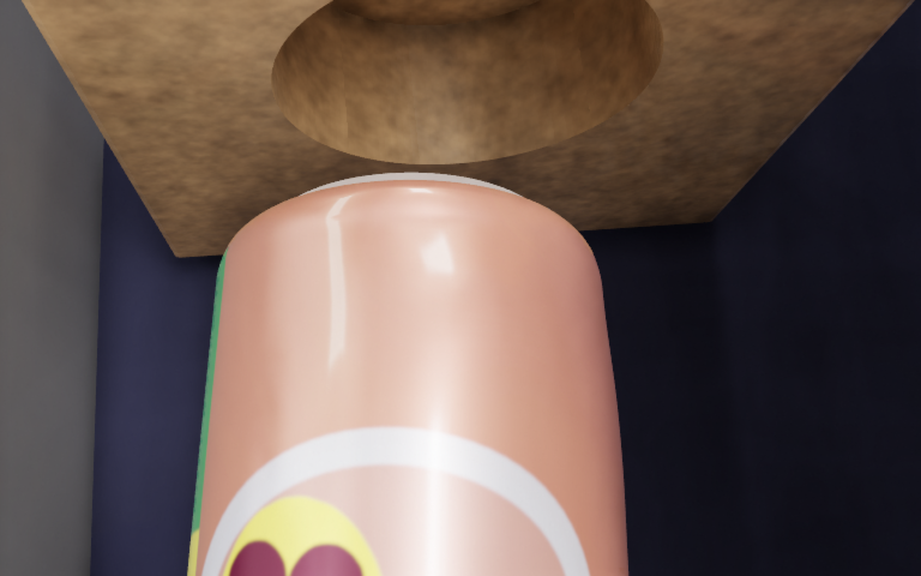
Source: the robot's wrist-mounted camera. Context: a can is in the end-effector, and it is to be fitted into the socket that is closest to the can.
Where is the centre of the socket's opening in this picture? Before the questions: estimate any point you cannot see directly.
[468, 80]
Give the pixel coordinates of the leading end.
[413, 243]
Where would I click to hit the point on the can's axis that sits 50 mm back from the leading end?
[410, 530]
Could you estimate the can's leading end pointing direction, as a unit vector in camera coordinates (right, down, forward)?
[-0.01, -0.92, 0.39]
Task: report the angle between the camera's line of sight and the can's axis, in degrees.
64.6 degrees
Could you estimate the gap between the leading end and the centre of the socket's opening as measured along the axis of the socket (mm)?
27.8 mm
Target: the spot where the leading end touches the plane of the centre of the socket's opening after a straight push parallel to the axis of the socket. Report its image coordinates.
[400, 103]
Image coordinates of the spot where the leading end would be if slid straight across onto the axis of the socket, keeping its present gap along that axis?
[485, 223]
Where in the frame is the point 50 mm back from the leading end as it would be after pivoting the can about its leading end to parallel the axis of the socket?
[440, 531]
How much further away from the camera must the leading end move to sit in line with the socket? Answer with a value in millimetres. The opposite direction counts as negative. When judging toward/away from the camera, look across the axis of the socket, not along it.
-6.1
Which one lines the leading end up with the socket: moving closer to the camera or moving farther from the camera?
closer
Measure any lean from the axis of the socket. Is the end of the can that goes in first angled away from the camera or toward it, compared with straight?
away
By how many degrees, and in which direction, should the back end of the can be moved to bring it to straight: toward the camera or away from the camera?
5.6°, away from the camera
